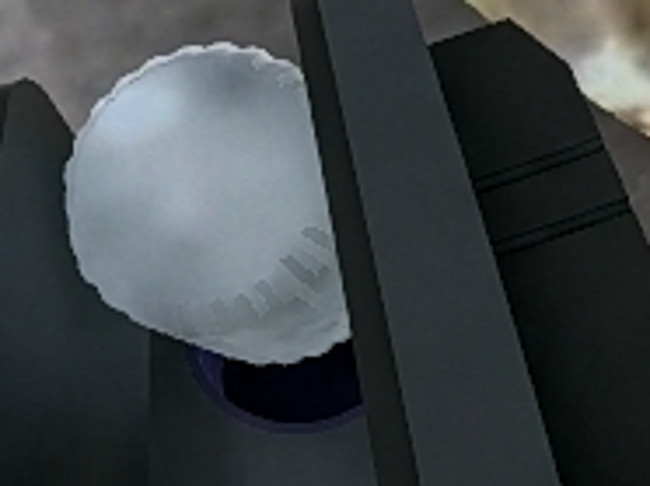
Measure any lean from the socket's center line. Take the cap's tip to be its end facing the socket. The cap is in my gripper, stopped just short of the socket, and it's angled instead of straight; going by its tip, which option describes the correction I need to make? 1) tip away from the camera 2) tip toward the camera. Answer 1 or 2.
2

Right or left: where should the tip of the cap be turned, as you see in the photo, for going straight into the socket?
left

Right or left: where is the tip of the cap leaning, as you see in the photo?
right

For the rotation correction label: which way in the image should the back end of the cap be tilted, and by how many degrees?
Right, 9°
